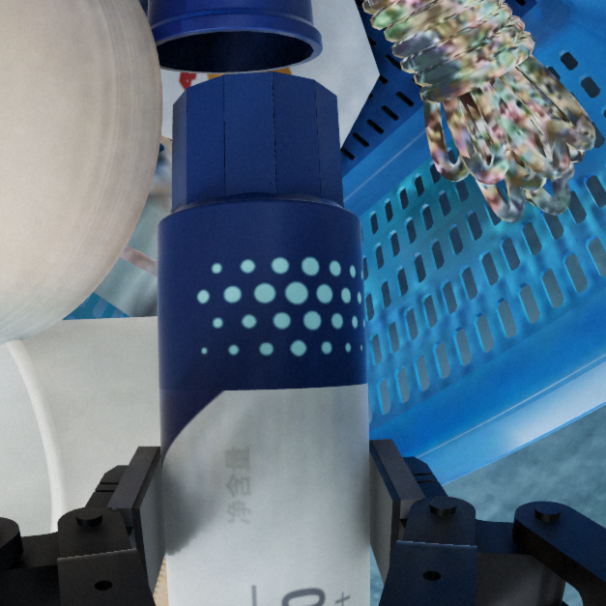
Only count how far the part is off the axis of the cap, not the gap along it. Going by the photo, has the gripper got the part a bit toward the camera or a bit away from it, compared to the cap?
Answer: A bit toward the camera, 4.3 mm.
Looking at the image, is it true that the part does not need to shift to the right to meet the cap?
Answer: Yes
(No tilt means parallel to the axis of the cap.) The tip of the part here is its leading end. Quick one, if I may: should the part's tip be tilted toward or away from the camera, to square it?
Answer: Toward
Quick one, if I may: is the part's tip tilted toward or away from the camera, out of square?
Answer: Away
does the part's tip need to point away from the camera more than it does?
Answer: no
